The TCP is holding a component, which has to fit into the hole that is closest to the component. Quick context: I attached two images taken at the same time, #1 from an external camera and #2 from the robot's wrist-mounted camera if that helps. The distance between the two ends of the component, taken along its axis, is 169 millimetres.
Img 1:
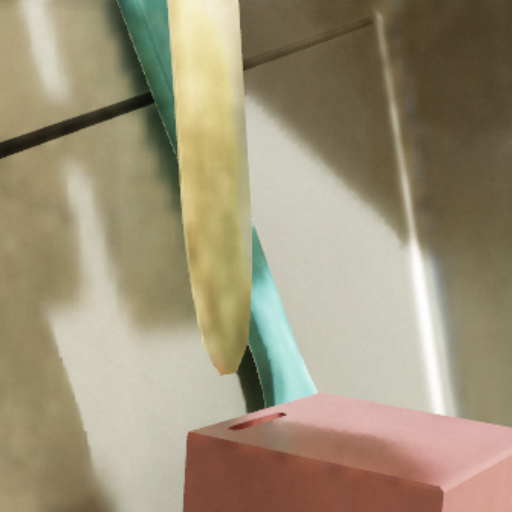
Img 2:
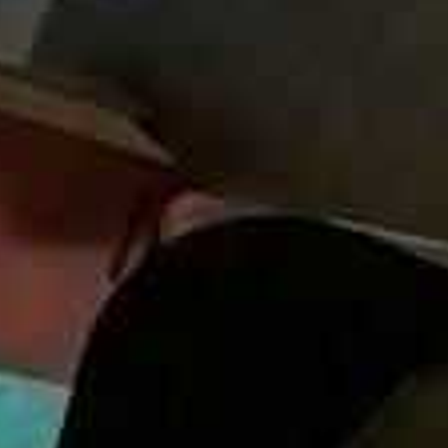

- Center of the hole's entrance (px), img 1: (258,421)
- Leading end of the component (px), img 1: (227,374)
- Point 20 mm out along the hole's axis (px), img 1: (267,292)
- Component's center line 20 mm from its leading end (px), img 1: (220,238)
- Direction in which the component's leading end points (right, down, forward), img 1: [0.05, 1.00, 0.05]
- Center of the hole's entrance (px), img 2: (128,238)
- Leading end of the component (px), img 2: (166,214)
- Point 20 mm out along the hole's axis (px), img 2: (165,285)
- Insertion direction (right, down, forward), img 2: [-0.49, -0.34, 0.80]
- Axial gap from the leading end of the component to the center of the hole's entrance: 8 mm
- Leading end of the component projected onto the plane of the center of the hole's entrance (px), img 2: (151,198)
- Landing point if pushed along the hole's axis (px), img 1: (224,427)

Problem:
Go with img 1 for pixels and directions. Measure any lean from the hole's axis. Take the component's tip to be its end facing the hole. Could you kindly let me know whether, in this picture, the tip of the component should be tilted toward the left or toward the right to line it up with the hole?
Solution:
The tip should be tilted toward the left.

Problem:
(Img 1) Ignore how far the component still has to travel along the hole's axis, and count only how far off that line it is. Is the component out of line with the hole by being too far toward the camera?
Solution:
Yes

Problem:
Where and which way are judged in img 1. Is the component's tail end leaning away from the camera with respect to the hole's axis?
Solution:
Yes

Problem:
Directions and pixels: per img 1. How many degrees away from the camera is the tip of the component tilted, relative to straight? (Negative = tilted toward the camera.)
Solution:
-8°

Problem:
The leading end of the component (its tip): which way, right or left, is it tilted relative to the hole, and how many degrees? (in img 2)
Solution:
Left, 7°

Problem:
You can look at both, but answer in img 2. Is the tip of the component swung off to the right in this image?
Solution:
No.
